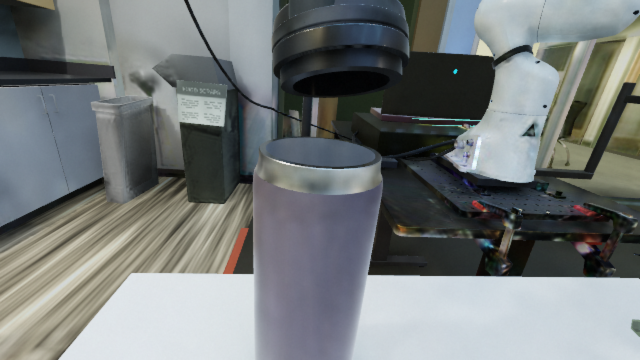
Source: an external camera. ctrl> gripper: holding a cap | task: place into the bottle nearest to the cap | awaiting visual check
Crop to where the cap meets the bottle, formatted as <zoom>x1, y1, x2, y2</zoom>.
<zoom>220, 0, 470, 250</zoom>
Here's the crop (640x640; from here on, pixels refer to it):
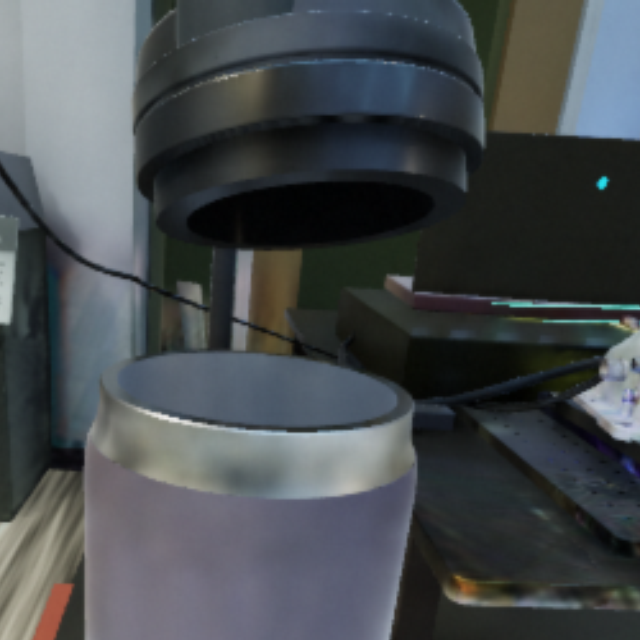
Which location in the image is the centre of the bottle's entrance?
(257, 382)
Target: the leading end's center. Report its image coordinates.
(308, 218)
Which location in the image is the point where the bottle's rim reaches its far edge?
(263, 353)
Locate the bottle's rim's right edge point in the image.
(397, 395)
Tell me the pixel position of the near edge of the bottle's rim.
(250, 424)
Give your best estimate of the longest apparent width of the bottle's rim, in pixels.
282 px
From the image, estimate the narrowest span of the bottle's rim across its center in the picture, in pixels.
71 px
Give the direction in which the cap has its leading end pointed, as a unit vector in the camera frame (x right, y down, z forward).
[0.05, 0.99, 0.10]
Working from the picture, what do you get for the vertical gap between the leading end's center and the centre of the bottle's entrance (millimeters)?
39.9 mm
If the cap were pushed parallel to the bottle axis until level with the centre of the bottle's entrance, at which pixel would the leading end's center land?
(291, 387)
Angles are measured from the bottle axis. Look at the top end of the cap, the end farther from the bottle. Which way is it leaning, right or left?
Left
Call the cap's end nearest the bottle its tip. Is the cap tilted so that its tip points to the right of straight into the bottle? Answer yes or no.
yes
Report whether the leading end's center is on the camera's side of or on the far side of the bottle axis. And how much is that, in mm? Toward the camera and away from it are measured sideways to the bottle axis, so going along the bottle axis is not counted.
Can't tell exactly from this view: somewhere between 11.0 mm to the camera's side and 0.0 mm. A closer look or another angle would help.
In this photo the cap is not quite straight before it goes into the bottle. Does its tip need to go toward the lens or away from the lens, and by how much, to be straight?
Away from the lens, 15°
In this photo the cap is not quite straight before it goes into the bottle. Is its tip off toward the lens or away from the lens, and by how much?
Toward the lens, 15°
